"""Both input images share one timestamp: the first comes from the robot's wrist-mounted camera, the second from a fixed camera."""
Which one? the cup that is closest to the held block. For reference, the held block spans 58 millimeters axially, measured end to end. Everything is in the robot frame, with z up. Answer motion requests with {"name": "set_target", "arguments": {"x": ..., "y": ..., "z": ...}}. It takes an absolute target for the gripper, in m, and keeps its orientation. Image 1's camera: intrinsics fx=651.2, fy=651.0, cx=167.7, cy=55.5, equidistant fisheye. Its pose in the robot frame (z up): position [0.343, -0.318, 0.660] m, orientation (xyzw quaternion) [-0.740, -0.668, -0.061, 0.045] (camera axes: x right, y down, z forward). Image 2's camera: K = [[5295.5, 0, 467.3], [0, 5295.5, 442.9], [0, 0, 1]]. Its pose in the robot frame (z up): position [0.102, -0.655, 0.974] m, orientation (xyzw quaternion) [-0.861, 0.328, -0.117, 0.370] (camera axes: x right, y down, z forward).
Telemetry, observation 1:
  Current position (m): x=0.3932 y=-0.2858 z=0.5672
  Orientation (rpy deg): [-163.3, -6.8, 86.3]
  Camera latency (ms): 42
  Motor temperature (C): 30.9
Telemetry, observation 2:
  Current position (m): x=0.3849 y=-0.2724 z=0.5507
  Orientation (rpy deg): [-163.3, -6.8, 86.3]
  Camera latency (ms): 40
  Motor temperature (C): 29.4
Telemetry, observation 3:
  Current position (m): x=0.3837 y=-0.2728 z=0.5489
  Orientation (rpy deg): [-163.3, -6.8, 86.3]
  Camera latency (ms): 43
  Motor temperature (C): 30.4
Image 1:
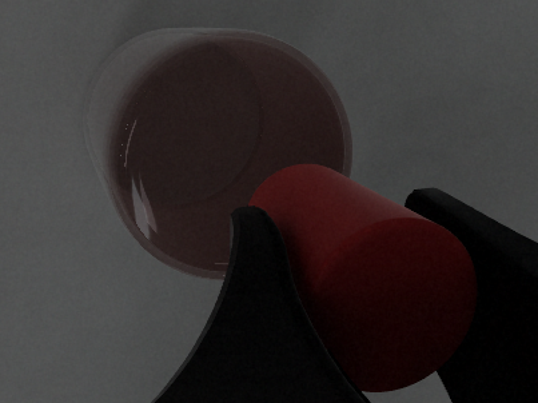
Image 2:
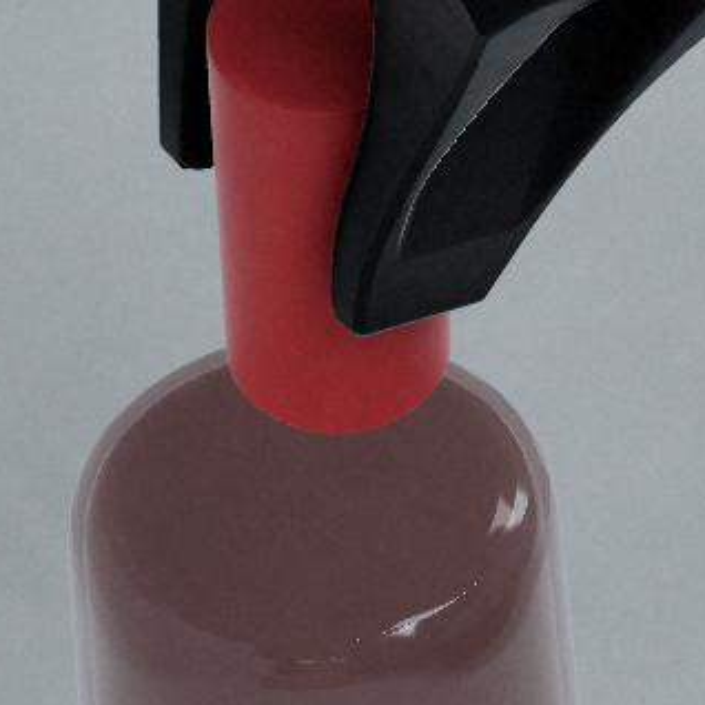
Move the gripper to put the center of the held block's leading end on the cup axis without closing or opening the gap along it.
{"name": "set_target", "arguments": {"x": 0.3684, "y": -0.2855, "z": 0.5489}}
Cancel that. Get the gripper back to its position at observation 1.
{"name": "set_target", "arguments": {"x": 0.3932, "y": -0.2858, "z": 0.5672}}
